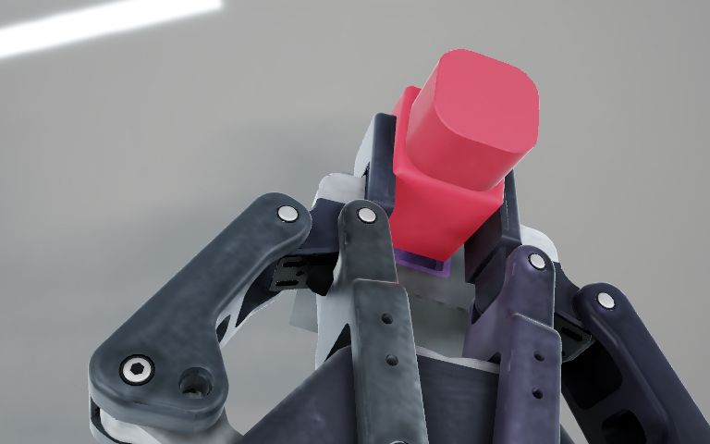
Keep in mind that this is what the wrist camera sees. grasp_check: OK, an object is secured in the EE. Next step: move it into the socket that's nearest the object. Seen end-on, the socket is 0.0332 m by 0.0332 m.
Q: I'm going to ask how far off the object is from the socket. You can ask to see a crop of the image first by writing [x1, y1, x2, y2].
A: [210, 20, 610, 420]
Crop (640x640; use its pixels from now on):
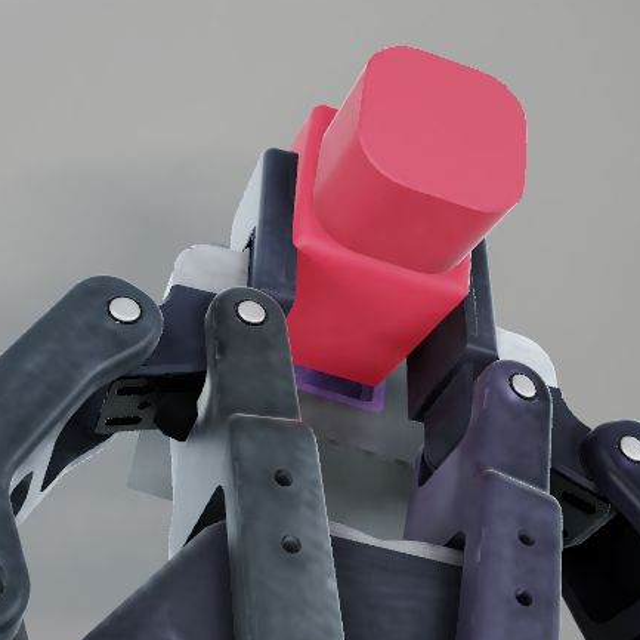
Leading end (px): (313, 298)
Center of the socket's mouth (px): (300, 331)
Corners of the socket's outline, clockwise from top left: (237, 268), (381, 311), (372, 403), (207, 354)
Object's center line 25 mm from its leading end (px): (362, 234)
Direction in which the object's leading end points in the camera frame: [-0.29, 0.44, 0.85]
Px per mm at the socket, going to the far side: 2.7
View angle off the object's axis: 36°
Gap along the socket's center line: 8.3 mm
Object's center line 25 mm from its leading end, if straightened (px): (349, 191)
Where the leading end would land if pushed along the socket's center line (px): (302, 330)
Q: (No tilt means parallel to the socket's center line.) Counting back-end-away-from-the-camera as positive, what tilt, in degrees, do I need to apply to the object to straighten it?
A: 24 degrees
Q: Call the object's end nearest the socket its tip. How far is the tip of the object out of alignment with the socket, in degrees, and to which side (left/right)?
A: 11 degrees, left
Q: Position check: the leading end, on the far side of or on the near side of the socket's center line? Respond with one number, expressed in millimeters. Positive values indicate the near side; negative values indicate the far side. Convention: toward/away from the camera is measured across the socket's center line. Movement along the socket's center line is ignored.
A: -0.6
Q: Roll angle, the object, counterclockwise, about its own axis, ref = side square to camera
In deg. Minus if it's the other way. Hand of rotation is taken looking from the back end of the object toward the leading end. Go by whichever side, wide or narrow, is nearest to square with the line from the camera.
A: 25
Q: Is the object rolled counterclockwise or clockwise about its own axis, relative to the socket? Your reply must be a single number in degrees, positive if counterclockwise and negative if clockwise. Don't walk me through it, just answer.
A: 8
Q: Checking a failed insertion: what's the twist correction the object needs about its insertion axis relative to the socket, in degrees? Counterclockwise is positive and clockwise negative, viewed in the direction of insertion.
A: -8°
